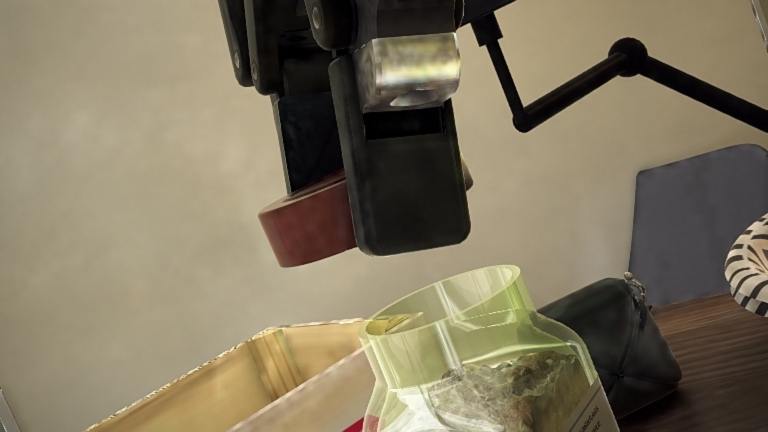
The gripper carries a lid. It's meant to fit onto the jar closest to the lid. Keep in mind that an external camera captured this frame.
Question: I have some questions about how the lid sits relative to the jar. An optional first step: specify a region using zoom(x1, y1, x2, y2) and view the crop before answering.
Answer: zoom(160, 70, 500, 410)
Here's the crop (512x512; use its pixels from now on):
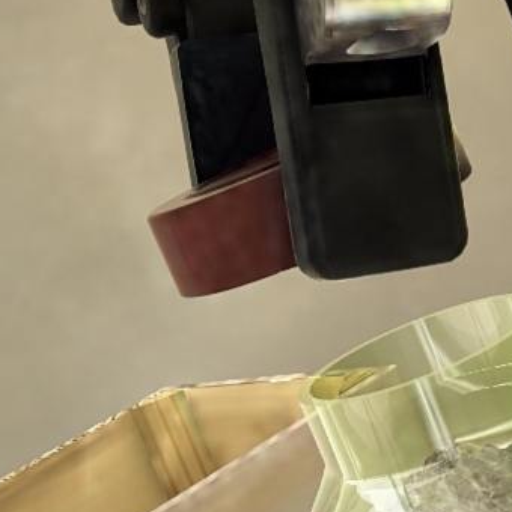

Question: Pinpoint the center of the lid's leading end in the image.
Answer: (326, 231)

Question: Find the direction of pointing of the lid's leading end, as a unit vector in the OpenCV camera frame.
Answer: [0.39, 0.91, 0.12]

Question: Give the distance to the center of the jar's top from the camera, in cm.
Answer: 20.4 cm

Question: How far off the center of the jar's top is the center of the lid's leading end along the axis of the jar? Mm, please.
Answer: 21.2 mm

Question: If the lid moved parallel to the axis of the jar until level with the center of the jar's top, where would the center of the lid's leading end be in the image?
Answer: (381, 365)

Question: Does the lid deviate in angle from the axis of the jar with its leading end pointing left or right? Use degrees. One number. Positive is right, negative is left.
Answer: +1

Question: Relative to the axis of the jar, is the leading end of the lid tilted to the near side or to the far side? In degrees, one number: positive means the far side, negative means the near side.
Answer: 0

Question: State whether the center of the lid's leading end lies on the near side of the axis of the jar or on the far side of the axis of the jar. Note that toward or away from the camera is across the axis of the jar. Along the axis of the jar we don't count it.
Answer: near side

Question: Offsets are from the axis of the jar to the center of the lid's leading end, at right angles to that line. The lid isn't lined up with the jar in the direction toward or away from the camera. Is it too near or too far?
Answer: Too near
